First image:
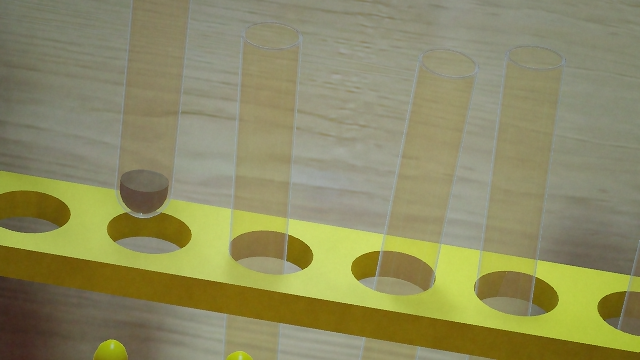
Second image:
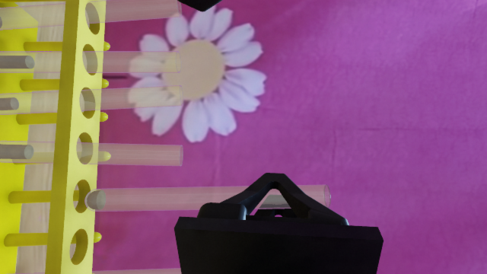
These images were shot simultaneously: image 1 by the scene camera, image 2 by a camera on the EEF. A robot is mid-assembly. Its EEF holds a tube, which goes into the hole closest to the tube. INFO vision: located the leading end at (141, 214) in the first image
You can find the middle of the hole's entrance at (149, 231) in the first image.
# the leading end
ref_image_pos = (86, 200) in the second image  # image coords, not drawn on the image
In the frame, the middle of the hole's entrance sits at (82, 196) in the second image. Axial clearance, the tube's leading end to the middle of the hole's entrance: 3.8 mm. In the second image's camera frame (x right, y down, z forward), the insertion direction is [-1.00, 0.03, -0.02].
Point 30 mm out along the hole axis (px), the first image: (159, 131)
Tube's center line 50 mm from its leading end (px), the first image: (157, 40)
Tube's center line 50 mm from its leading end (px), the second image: (161, 198)
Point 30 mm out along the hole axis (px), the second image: (127, 194)
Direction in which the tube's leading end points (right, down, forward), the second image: [-1.00, 0.02, 0.02]
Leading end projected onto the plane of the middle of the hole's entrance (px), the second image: (80, 200)
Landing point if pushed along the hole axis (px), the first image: (140, 226)

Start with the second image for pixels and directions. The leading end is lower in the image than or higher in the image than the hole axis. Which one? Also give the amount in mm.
Lower, 2.7 mm

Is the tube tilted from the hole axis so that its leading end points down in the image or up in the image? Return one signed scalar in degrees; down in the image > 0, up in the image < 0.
-1

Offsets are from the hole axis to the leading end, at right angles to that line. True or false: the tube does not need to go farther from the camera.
False

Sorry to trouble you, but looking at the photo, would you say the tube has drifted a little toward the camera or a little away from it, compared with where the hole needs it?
toward

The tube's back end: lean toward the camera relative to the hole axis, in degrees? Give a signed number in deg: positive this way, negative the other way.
+2

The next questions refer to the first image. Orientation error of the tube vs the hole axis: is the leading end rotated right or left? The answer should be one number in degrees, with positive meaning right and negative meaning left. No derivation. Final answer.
0
